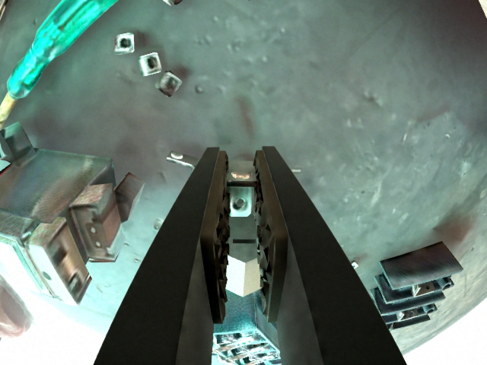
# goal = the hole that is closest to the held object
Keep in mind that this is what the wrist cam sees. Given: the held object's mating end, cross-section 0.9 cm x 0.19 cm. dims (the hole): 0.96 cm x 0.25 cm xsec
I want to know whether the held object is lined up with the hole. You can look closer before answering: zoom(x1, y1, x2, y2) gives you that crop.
zoom(170, 130, 300, 260)
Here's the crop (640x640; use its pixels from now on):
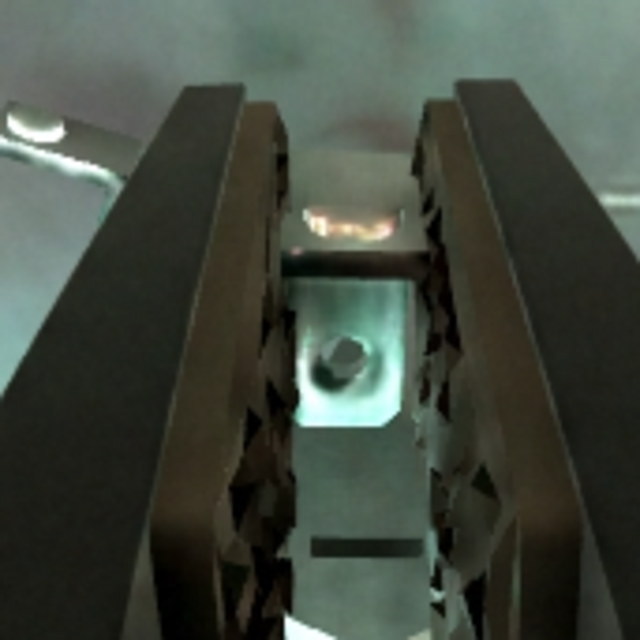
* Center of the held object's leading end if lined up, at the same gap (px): [375, 417]
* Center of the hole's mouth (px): [367, 547]
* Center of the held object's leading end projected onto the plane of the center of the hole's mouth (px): [335, 549]
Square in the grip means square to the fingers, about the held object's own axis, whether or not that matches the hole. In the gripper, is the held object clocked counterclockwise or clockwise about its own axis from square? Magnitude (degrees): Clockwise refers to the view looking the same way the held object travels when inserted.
Counterclockwise, 1°
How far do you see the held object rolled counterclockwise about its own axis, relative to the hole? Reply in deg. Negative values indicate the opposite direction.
1
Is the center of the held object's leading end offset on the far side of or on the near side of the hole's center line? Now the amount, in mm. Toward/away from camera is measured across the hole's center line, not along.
Near side, 0.4 mm
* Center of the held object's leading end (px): [340, 418]
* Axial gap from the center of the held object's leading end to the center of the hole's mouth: 14.0 mm
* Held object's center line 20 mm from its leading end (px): [348, 184]
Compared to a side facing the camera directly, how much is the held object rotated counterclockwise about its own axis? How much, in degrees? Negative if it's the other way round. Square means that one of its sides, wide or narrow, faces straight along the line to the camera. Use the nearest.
2
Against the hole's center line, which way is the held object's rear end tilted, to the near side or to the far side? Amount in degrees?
Far side, 1°
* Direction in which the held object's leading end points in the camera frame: [-0.04, 0.88, 0.47]
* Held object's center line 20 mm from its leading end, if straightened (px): [349, 186]
